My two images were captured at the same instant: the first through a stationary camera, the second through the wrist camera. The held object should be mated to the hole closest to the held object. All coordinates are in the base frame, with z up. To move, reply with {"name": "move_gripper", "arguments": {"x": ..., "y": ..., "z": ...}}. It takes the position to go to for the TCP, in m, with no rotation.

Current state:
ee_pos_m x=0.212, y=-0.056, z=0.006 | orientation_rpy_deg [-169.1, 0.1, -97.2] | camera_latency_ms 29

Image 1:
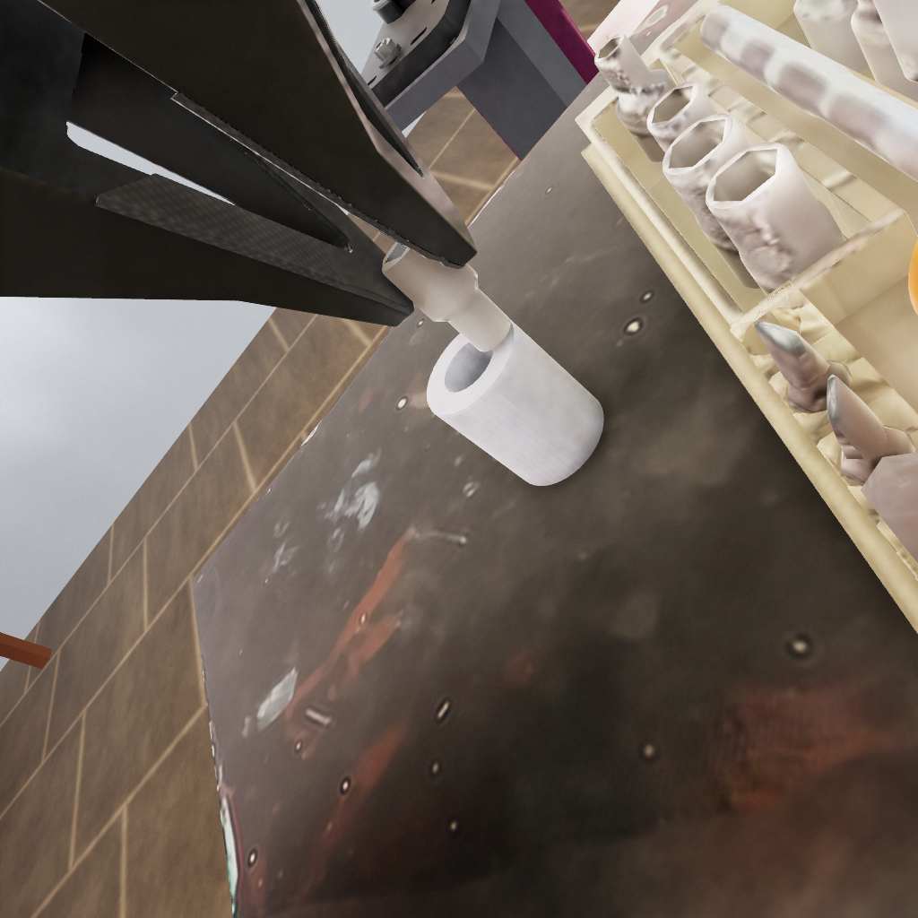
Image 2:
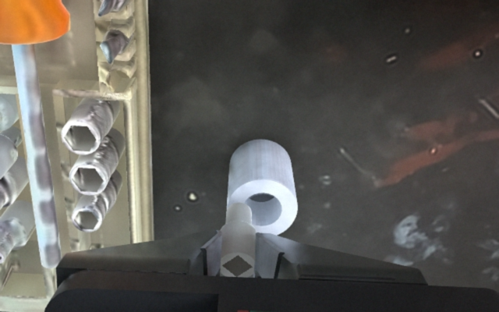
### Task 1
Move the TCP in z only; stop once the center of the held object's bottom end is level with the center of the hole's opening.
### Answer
{"name": "move_gripper", "arguments": {"x": 0.212, "y": -0.056, "z": 0.006}}
